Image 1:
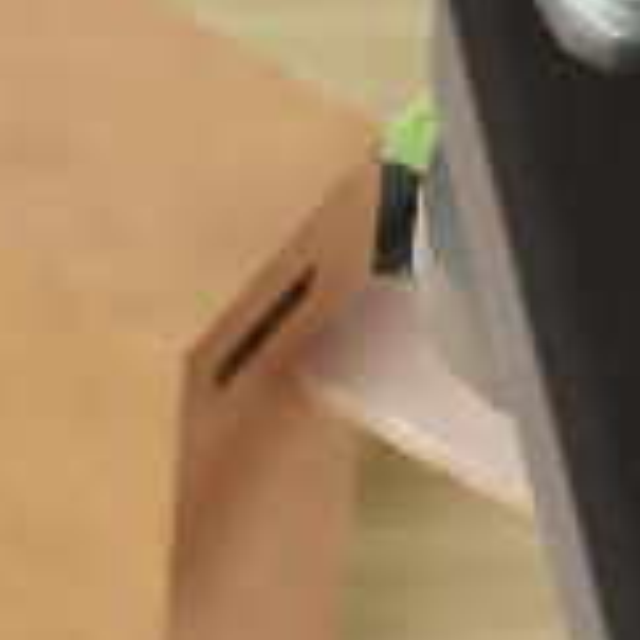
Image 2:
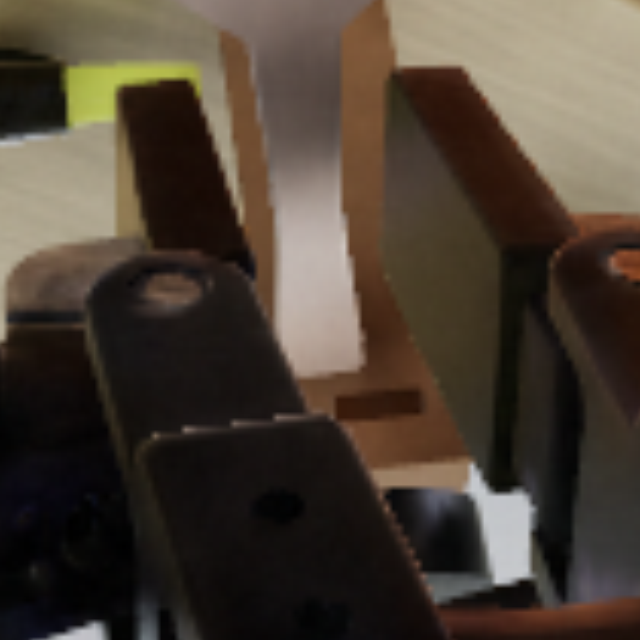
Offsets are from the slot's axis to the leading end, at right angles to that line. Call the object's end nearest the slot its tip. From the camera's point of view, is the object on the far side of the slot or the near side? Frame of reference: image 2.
The far side

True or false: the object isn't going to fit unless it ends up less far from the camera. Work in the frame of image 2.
True

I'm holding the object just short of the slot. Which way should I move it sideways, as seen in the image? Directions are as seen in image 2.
Right.

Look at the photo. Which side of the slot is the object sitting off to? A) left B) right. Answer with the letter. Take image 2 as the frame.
A

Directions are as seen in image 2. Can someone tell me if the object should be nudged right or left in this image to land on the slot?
It should be nudged right.
